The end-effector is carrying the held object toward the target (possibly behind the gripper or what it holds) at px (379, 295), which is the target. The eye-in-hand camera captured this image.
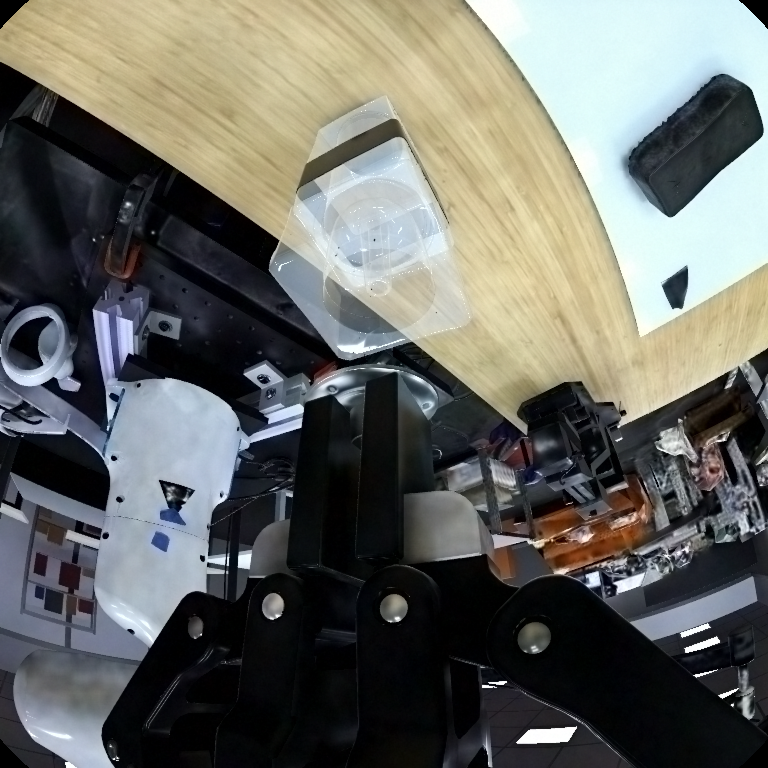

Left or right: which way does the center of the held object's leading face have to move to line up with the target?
Right

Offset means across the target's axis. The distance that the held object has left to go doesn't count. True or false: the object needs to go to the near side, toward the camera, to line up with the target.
True

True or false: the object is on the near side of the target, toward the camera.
False
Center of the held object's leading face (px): [371, 405]
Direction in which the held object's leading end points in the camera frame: [-0.06, -0.82, 0.58]
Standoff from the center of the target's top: 31.4 mm
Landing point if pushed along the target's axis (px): [367, 312]
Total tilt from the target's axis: 0 degrees
